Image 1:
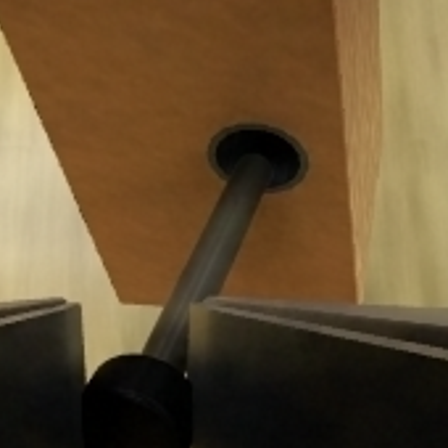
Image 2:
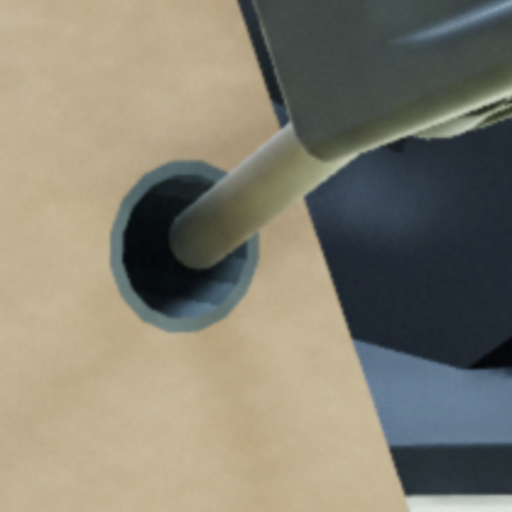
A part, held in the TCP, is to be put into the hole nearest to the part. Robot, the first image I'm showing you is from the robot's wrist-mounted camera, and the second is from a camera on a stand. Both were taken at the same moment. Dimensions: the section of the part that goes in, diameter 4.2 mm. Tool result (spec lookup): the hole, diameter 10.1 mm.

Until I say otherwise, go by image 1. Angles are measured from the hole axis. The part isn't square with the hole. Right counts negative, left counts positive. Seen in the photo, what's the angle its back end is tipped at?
6.5°

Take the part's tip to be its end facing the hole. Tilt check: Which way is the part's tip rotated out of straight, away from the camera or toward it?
The tip is rotated 19.9° away from the camera.
